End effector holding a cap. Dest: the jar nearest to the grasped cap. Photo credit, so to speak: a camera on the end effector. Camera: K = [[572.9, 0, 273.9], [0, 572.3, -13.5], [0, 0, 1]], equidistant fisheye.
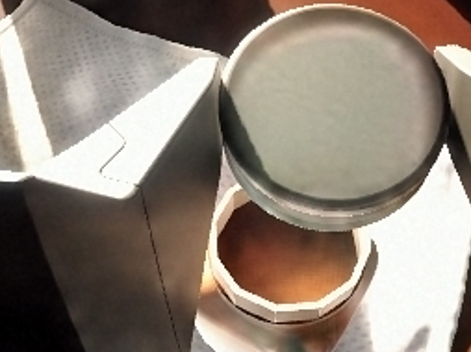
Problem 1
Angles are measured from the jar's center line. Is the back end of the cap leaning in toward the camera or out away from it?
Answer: toward
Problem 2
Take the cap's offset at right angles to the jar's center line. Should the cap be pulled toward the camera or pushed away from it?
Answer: pulled
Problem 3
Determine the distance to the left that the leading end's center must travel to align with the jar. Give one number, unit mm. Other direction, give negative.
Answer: 4.1
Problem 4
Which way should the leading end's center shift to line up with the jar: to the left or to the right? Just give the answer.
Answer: Left
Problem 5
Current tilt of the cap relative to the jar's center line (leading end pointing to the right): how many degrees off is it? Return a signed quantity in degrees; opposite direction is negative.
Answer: 1
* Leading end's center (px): (330, 127)
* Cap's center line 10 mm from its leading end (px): (334, 103)
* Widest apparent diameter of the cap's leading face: 215 px
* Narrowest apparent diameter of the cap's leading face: 193 px
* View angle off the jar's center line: 25°
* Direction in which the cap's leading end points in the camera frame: [0.01, 0.63, 0.78]
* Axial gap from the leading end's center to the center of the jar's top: 26.9 mm
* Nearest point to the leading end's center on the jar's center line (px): (299, 174)
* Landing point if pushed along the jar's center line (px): (316, 193)
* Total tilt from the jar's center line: 11°
